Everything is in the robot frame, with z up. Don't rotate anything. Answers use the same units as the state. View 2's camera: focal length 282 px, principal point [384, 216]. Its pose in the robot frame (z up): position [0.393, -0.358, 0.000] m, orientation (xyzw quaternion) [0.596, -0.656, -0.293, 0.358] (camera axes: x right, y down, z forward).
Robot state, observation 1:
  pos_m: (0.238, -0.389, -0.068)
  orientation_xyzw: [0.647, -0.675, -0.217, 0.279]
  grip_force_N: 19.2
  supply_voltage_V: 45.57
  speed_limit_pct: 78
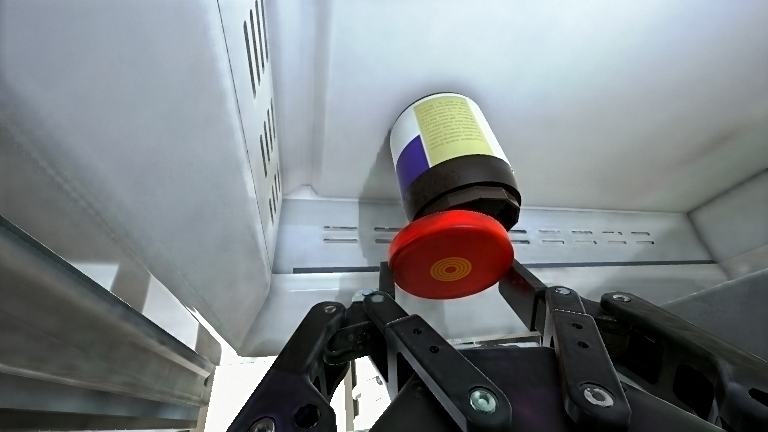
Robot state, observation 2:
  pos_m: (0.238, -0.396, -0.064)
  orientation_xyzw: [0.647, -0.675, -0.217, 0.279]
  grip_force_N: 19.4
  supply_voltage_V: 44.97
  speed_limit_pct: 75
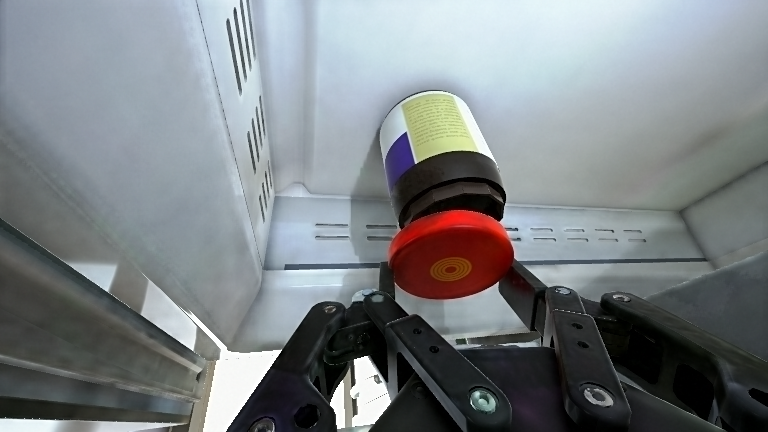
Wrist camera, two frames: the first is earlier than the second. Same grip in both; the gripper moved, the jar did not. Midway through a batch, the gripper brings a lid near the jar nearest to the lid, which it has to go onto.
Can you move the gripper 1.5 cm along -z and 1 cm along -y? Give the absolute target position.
(0.238, -0.406, -0.079)

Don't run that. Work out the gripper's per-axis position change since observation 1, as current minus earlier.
(0.000, -0.007, 0.004)
